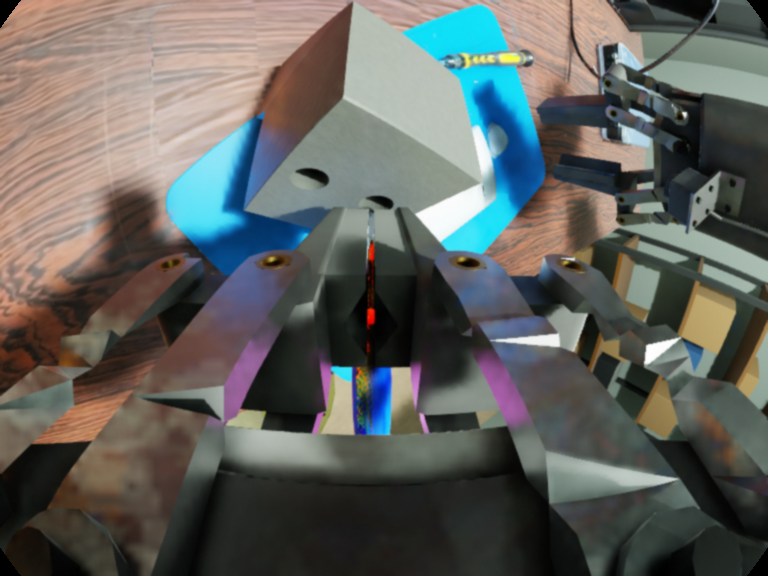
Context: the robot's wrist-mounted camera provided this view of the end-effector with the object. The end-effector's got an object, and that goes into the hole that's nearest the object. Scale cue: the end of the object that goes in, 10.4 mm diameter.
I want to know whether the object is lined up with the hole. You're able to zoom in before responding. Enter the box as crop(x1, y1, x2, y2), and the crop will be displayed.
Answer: crop(310, 150, 500, 340)
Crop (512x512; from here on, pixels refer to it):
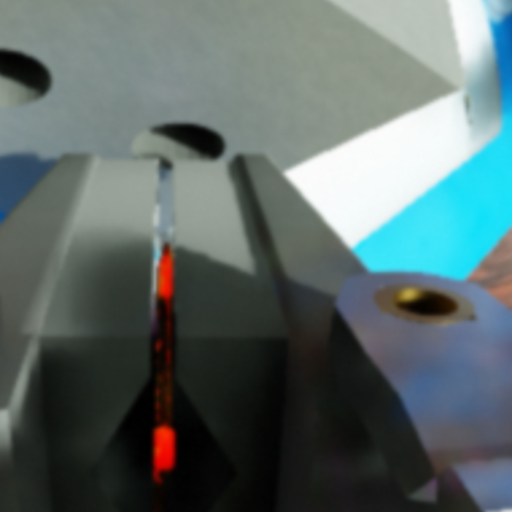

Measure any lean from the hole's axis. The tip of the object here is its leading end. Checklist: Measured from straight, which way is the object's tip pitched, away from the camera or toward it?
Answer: The tip is pitched 17.2° away from the camera.

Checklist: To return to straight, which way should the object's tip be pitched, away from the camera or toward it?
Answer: The tip should be pitched 17.2° toward the camera.

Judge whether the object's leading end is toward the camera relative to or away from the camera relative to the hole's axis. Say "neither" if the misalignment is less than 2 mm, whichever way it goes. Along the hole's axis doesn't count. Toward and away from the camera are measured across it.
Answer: neither

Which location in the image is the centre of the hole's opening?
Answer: x=178, y=147

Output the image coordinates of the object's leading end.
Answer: x=166, y=244

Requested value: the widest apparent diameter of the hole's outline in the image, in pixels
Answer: 94

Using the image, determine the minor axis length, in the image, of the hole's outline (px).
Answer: 46

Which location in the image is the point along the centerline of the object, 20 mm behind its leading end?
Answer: x=166, y=372

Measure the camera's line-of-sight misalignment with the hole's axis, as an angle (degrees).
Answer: 60.5

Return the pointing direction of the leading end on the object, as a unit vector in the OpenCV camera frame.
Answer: [-0.02, -0.85, 0.53]

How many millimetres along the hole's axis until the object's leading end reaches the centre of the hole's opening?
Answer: 15 mm

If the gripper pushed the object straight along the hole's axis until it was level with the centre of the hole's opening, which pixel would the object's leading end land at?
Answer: x=166, y=149

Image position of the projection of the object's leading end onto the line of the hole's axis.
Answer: x=179, y=242
